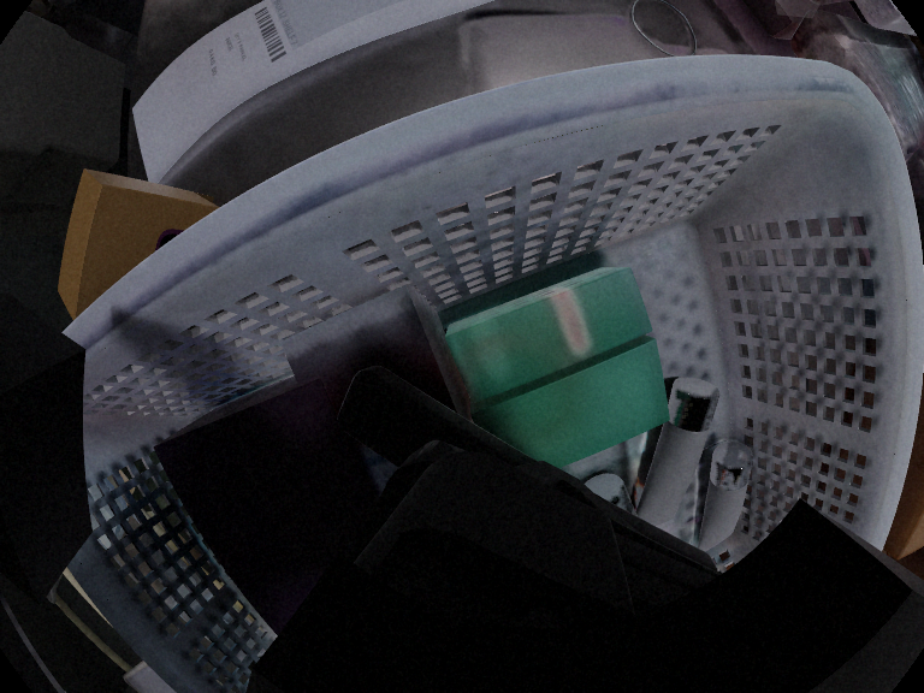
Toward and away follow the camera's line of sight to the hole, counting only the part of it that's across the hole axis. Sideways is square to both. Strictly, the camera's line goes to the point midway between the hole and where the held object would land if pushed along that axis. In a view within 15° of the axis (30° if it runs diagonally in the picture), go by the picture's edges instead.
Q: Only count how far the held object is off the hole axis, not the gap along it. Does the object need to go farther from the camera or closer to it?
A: Closer to the camera, by 3.2 mm.
